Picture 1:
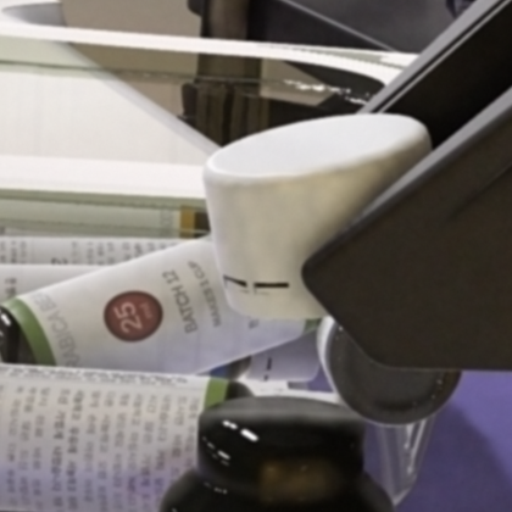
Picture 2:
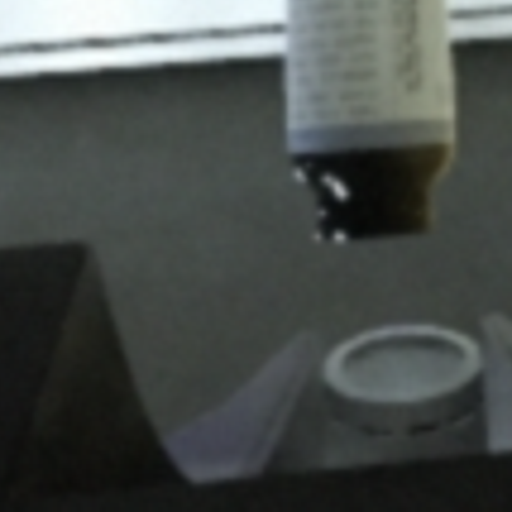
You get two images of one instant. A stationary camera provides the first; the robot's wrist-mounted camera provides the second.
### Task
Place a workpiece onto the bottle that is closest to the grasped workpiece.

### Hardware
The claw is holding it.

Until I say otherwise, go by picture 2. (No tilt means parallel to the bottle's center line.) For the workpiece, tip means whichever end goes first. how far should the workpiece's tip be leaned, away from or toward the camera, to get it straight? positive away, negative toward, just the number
+13°
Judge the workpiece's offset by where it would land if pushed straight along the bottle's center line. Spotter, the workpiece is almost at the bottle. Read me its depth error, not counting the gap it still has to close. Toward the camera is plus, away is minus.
+4.1 mm
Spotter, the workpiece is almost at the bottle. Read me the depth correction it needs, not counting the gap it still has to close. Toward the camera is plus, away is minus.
-4.1 mm
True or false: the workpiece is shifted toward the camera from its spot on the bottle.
True
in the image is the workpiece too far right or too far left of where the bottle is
too far right
